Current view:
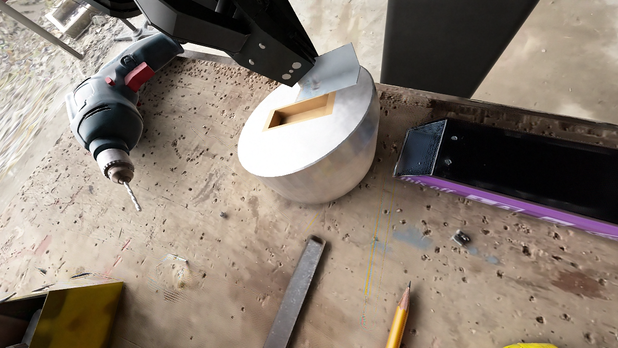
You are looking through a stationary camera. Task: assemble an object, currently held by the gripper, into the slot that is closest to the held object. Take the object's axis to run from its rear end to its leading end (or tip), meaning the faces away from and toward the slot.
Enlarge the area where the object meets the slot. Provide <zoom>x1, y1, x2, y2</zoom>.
<zoom>240, 0, 470, 230</zoom>
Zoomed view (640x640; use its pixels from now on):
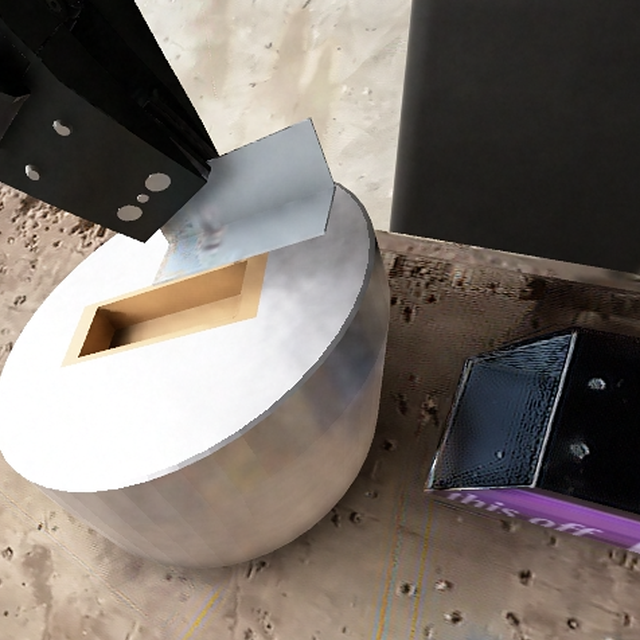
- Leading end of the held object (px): [239, 240]
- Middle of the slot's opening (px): [159, 311]
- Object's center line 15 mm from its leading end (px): [211, 186]
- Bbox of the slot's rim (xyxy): [77, 260, 247, 358]
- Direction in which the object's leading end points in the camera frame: [0.49, 0.54, 0.68]
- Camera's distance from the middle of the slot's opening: 17.7 cm
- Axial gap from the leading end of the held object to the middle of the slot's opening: 12.8 mm
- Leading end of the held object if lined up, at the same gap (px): [135, 276]
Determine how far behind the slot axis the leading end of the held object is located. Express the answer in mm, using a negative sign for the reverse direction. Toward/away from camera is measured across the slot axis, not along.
-14.3
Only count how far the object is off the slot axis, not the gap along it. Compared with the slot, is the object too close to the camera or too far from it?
Too close
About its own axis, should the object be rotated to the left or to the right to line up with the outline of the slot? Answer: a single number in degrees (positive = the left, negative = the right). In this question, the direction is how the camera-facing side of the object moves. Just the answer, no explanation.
-4
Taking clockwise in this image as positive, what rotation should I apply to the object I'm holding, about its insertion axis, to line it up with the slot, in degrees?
-4°
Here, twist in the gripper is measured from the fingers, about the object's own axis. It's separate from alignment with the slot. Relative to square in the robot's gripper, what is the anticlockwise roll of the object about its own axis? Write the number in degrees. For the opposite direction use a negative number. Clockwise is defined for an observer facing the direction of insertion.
0
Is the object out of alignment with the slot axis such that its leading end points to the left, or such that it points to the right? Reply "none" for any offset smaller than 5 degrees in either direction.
none
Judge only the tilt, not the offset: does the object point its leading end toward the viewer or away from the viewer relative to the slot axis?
Toward
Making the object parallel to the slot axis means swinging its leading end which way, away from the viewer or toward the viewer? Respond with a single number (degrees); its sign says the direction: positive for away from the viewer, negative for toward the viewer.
+2
